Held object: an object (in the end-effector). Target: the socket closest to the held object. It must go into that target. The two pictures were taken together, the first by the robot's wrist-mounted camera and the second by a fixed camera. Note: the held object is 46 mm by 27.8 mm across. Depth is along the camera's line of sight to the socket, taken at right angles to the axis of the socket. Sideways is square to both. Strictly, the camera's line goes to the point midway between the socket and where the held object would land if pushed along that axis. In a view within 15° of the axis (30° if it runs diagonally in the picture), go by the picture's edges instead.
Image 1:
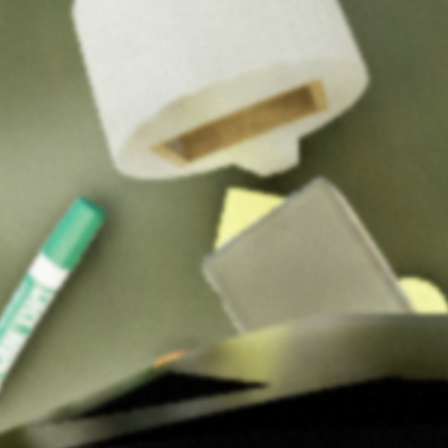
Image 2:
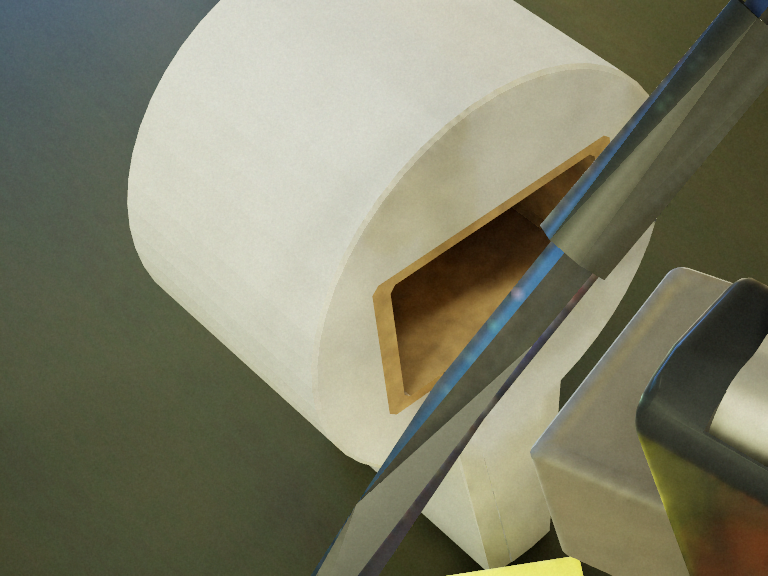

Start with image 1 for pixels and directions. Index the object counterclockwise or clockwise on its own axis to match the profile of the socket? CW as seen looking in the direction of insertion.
clockwise
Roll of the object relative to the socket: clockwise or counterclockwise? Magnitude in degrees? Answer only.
counterclockwise, 5.9 degrees
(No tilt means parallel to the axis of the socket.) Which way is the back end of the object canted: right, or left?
It's canted right.
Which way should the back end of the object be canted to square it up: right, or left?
It should be canted left.
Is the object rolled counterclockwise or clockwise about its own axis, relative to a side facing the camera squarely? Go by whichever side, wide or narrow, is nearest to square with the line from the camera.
counterclockwise
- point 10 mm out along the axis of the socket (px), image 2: (537, 305)
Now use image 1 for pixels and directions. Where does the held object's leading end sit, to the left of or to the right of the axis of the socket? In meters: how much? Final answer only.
left, 0.0022 m
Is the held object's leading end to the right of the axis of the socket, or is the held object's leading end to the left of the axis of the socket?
left
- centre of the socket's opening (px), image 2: (499, 275)
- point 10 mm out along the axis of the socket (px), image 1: (253, 154)
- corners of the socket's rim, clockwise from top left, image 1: (160, 145), (309, 84), (318, 111), (189, 162)
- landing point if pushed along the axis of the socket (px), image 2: (489, 306)
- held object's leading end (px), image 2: (615, 406)
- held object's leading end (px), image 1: (271, 224)
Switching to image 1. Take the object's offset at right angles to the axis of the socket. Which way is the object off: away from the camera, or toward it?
away
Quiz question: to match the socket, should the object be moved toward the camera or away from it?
Toward it
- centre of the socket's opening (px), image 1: (243, 125)
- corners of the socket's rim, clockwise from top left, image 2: (389, 288), (594, 151), (598, 264), (405, 399)
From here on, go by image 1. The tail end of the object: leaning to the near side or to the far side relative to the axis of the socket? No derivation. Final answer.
near side
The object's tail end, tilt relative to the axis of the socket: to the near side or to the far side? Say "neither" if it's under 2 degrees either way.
near side
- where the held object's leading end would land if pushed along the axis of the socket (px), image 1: (239, 133)
